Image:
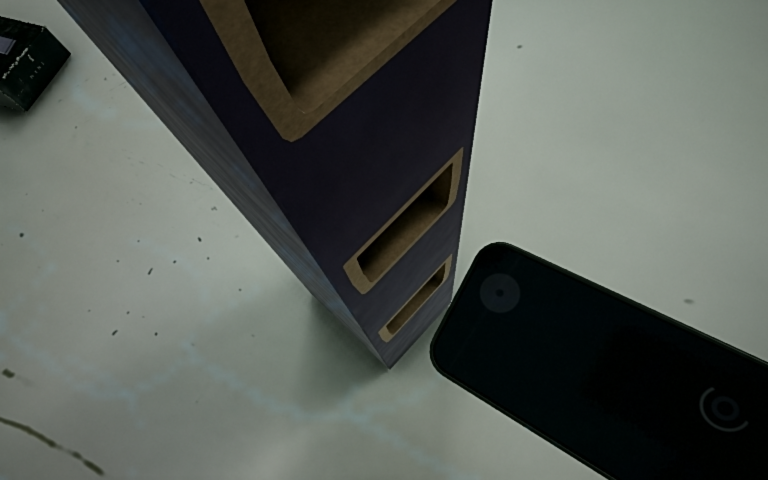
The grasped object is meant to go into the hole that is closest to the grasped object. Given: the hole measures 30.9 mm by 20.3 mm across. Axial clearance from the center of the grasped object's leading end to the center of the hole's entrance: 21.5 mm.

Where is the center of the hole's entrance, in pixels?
(408, 227)
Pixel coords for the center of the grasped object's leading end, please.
(461, 300)
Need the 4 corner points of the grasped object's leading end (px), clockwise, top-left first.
(483, 239), (494, 254), (443, 352), (422, 354)
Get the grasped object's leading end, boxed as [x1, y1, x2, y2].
[422, 239, 494, 354]
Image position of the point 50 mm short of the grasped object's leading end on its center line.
(733, 447)
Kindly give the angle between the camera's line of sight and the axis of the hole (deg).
72°
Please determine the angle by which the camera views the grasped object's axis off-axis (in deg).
78°
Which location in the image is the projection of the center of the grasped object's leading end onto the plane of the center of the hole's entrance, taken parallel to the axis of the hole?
(386, 237)
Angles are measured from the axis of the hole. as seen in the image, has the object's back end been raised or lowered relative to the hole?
it's been raised.
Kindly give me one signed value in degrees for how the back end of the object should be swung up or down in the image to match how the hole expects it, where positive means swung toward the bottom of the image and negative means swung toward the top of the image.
+12°
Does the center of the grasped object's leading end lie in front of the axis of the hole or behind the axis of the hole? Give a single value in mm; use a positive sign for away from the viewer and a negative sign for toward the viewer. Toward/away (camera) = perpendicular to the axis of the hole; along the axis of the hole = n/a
-7.6
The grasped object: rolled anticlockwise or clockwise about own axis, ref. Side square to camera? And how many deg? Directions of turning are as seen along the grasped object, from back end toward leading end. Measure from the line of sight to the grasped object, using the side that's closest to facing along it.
Anticlockwise, 1°
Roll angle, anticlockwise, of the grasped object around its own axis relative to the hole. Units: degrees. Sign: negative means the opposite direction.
+17
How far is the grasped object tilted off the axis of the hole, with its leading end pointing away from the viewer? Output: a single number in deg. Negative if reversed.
+4
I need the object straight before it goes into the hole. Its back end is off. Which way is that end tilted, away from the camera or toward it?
Toward the camera.
